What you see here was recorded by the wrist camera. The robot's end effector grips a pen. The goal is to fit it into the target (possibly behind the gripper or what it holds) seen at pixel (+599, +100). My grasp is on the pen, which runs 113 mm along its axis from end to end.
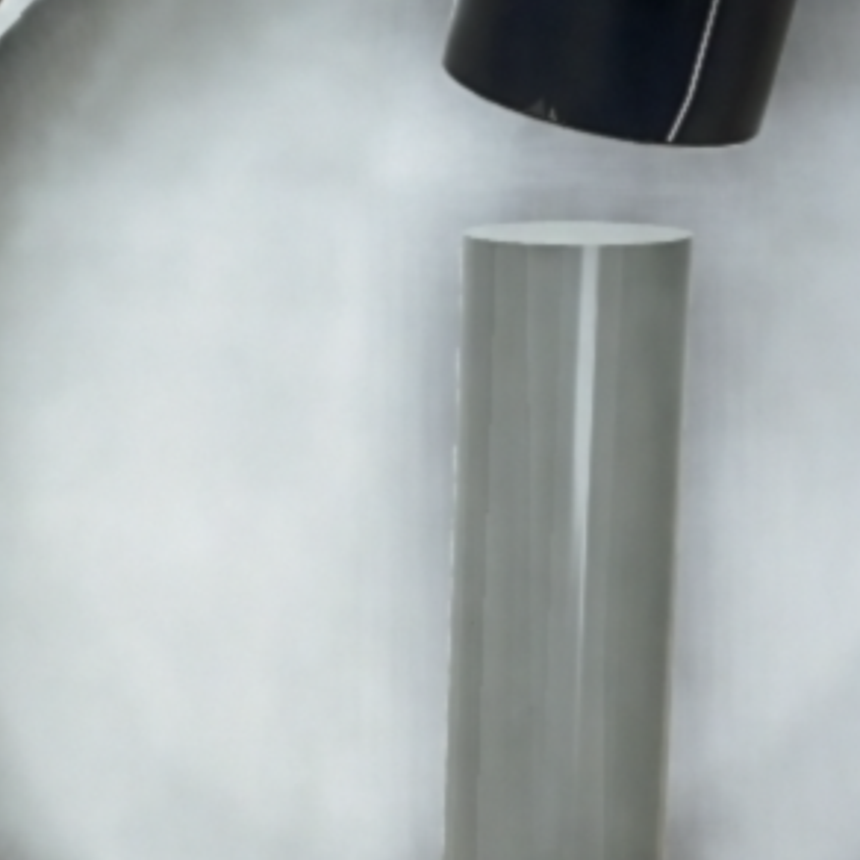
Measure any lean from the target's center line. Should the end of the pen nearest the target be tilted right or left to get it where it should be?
right

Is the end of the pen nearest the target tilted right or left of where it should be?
left

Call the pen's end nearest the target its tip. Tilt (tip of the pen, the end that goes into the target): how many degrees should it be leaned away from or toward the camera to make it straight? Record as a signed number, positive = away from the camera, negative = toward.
-8.1°

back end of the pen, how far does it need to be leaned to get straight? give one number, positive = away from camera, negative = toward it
+8.1°

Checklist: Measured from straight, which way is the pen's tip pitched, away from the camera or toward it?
The tip is pitched 8.1° away from the camera.

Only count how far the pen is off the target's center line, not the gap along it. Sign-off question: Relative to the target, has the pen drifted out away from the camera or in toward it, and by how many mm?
Out away from the camera, 1.9 mm

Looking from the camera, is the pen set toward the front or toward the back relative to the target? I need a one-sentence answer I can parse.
It is set toward the back.
